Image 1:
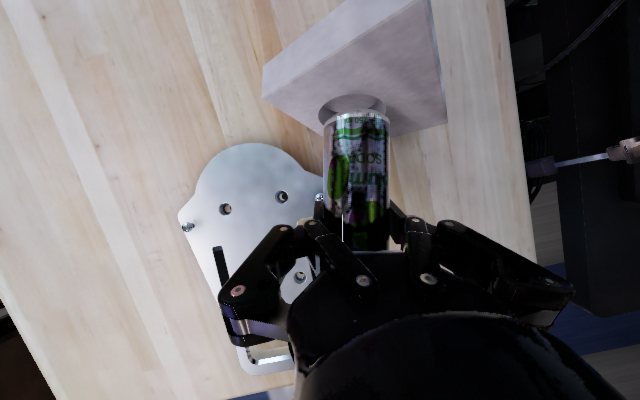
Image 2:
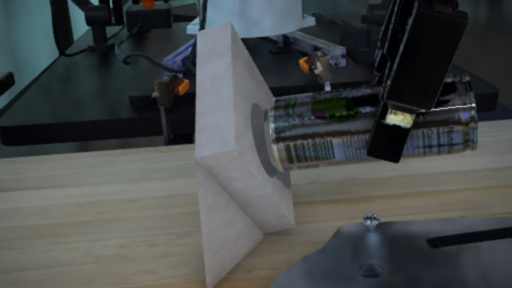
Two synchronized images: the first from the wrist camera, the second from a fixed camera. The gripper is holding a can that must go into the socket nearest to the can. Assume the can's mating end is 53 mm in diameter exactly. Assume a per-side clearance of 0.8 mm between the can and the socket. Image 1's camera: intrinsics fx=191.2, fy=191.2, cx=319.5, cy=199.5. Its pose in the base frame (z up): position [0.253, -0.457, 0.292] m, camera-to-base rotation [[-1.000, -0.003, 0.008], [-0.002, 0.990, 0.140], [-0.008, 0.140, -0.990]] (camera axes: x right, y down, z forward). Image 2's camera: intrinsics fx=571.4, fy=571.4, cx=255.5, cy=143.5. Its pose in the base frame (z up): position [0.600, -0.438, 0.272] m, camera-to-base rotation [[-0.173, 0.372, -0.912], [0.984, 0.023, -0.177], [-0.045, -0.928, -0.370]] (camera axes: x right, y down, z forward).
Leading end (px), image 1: [355, 121]
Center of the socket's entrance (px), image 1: [351, 116]
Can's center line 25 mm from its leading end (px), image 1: [355, 151]
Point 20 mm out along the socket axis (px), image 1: [351, 139]
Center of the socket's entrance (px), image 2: [264, 140]
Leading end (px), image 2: [271, 135]
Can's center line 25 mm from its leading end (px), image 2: [306, 131]
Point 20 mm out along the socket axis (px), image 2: [291, 133]
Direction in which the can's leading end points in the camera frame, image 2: [-0.97, 0.11, 0.23]
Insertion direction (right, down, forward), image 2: [-0.94, 0.23, 0.27]
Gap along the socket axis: 4.8 mm
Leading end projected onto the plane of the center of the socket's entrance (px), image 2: [265, 137]
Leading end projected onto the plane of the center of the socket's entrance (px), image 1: [355, 115]
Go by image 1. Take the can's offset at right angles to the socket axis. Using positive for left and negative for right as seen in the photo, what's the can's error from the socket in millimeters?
-3.7 mm
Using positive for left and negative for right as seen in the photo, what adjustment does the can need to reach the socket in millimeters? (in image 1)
+3.7 mm
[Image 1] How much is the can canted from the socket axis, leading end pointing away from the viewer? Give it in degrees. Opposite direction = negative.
-7
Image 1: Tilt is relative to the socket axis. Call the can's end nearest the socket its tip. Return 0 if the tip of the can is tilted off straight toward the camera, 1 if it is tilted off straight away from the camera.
0
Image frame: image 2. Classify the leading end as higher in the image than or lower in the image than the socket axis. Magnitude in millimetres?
1.9 mm higher
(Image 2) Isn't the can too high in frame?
Yes
